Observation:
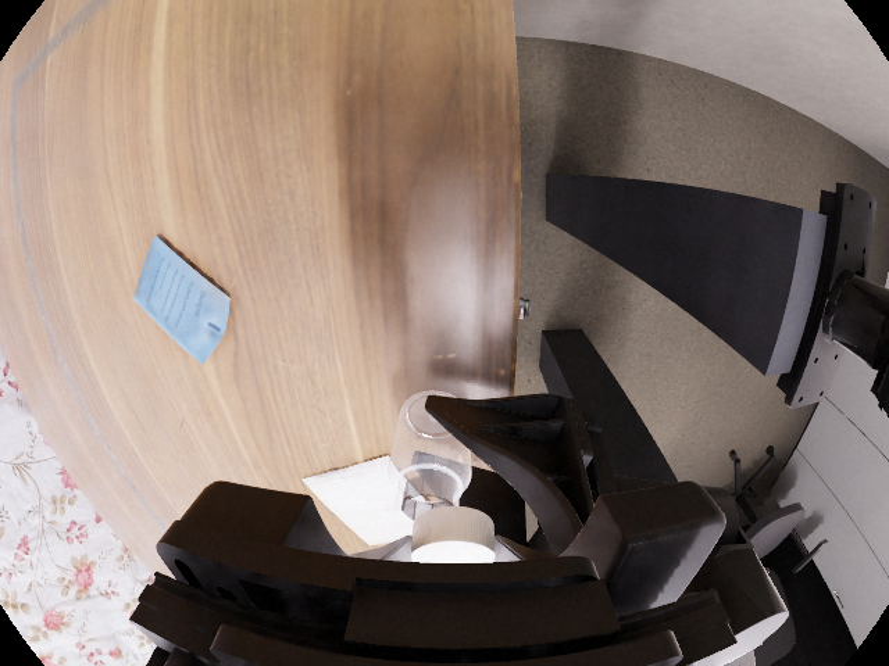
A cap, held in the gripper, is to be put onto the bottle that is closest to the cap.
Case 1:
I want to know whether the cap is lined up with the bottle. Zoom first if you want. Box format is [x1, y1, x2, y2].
[310, 420, 520, 630]
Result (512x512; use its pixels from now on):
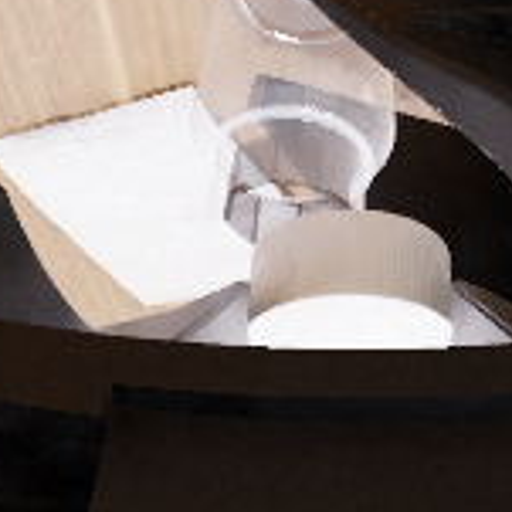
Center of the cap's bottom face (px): (350, 263)
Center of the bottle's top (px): (284, 217)
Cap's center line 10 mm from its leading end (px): (350, 307)
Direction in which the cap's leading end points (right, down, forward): [0.02, -0.45, 0.89]
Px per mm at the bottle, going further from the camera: 2.8
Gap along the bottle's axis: 14 mm
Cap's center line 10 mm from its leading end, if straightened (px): (349, 307)
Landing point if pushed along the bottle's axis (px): (351, 205)
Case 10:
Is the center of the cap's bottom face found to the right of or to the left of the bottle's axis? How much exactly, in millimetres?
13 mm right
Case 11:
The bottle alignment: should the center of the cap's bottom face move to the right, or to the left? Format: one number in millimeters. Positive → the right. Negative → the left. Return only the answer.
-13
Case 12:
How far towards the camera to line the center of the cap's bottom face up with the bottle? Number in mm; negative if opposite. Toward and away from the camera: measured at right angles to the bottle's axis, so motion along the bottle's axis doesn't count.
-6
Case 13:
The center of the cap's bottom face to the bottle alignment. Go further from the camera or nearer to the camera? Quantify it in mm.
6 mm further
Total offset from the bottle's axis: 14 mm
